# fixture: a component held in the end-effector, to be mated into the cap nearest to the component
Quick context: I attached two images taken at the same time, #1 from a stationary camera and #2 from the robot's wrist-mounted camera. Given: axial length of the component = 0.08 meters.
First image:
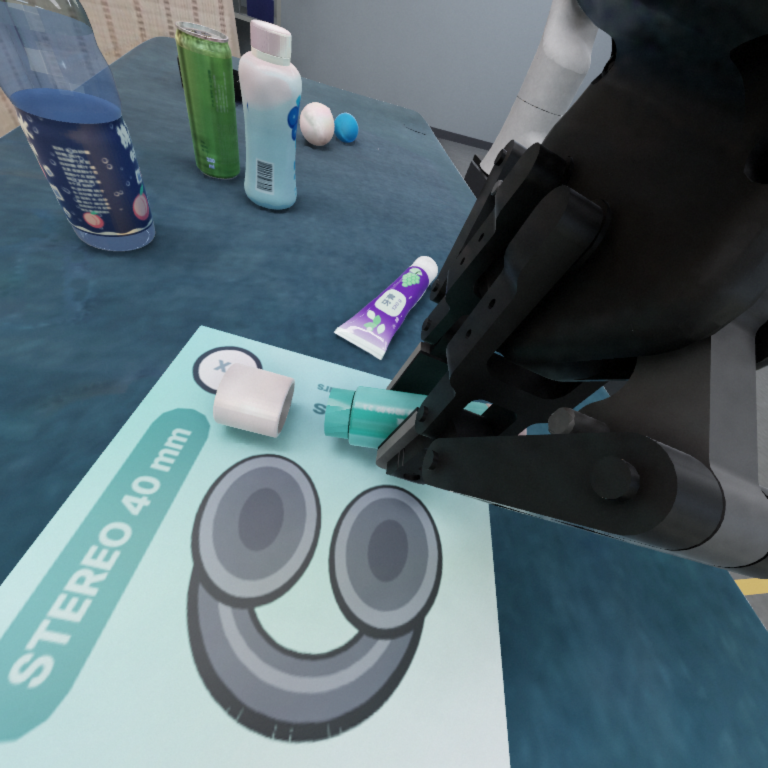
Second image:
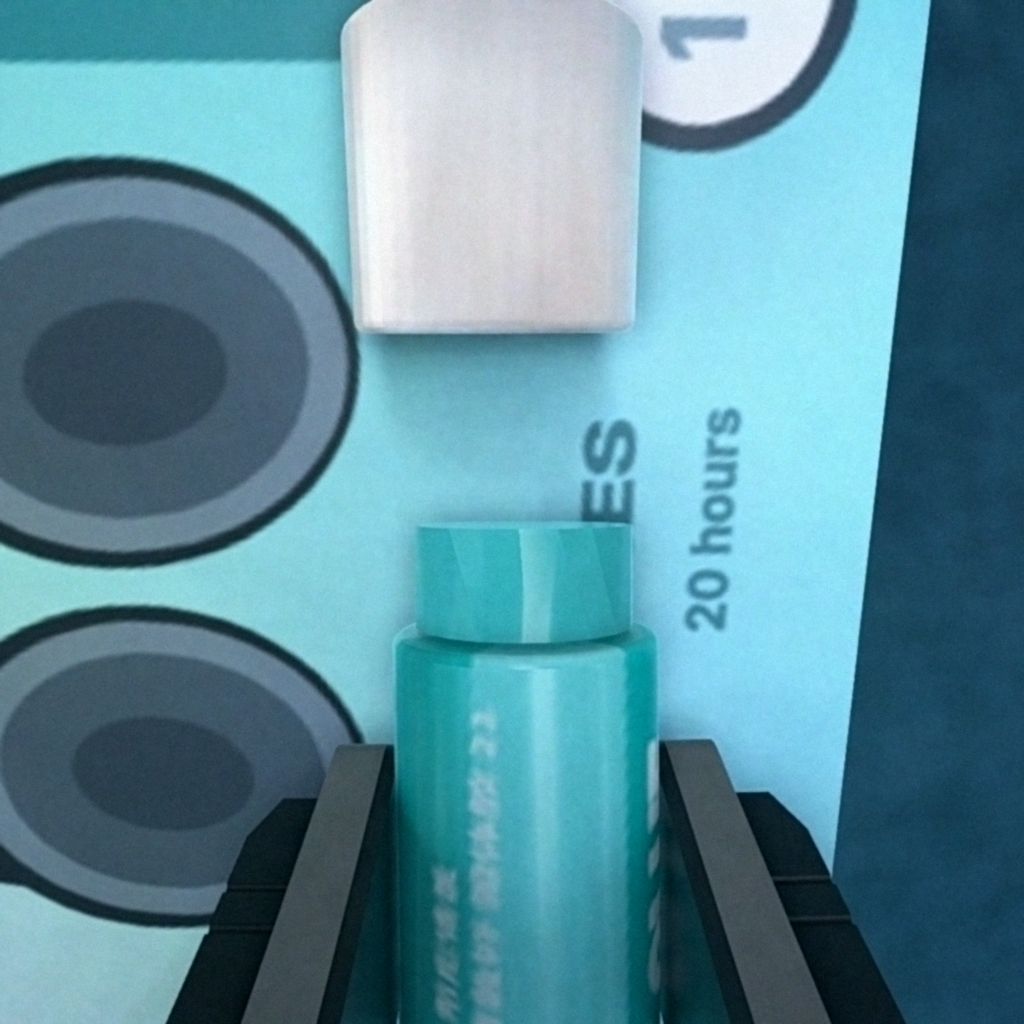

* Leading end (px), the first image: (330, 411)
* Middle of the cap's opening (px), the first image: (286, 408)
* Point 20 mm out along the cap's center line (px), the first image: (332, 420)
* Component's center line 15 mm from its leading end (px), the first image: (364, 416)
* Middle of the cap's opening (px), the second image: (494, 332)
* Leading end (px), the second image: (523, 523)
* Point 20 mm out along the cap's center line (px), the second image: (496, 538)
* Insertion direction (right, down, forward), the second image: [0.00, -0.97, -0.23]
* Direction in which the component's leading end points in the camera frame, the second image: [-0.01, -1.00, -0.03]
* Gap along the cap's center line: 18.0 mm
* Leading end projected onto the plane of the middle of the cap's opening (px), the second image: (523, 332)
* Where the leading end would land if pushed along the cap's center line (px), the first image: (288, 400)

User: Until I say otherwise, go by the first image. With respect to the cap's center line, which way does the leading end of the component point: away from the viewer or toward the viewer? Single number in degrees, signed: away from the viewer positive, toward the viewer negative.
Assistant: 9.8

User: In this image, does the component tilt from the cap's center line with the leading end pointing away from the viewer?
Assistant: Yes

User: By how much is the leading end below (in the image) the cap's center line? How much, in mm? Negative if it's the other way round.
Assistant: -3.3

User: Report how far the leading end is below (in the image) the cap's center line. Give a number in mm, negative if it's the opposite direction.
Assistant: -3.3

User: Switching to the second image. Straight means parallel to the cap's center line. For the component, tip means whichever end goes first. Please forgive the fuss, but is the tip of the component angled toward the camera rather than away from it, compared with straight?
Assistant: No
